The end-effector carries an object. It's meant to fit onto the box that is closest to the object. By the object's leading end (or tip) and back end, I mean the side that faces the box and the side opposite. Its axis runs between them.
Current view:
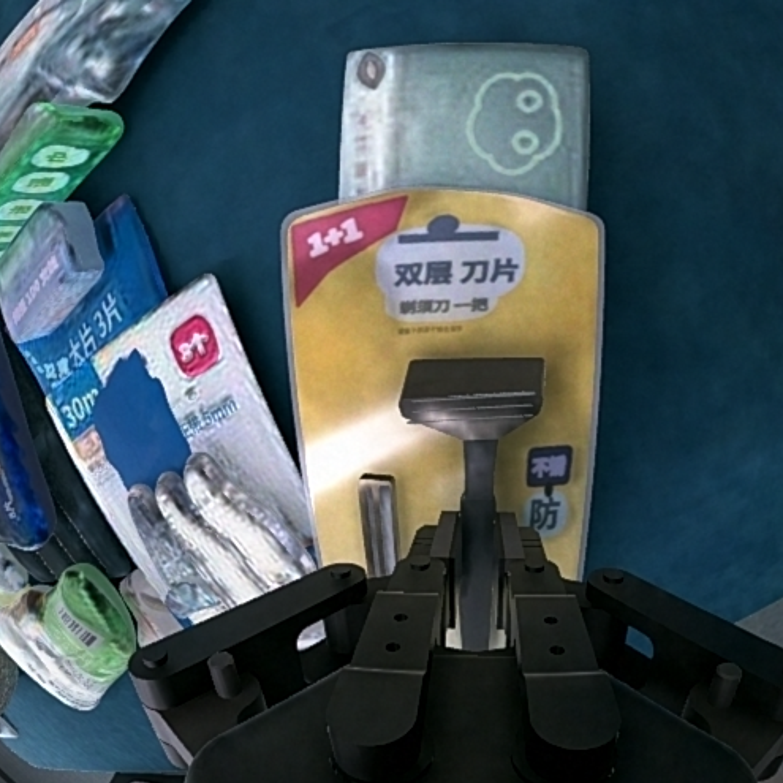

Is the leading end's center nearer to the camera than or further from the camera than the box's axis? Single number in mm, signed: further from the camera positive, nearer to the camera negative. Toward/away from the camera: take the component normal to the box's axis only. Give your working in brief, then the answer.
Leading end at [447, 490], box at [453, 463]
Gap along the axis ≈ 3.5 mm
Pushed straight on, it lands at [448, 485]
Its miss has a component of 22.9 px further from the camera
Scale that way ≈ 2.72 px/mm
Offset = 22.9 / 2.72 = 8.4 mm
Answer: +8.4
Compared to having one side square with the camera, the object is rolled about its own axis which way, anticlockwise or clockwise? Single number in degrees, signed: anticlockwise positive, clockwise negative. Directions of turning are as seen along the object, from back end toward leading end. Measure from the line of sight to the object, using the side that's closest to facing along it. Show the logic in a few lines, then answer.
Across its leading end, its midline runs from [305, 488] to [595, 490]
Square to the camera, that would run from [303, 468] to [591, 509]
So it's rolled about 9° anticlockwise
Answer: +9
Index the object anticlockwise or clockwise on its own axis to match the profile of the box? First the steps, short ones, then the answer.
Across its leading end, its midline runs from [305, 488] to [595, 490]
Matched to the box, that would run from [304, 484] to [595, 494]
So it's rolled about 2° anticlockwise
Answer: clockwise
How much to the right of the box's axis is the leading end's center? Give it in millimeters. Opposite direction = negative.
-0.8
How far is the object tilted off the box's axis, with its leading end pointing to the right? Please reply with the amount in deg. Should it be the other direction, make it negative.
0
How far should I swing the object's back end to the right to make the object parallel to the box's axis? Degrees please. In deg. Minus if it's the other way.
0
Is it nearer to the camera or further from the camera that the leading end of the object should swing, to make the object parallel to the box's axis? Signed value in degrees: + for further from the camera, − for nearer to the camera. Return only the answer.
0
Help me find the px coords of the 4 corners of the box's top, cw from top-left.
[339, 45], [591, 48], [531, 721], [376, 716]
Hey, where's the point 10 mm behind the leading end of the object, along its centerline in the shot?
[445, 504]
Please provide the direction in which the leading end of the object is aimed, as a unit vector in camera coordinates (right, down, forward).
[0.00, -0.38, 0.93]
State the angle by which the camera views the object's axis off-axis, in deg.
26°
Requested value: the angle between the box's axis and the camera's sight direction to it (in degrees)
24°
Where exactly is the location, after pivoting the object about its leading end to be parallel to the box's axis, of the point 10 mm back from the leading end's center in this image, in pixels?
[445, 504]
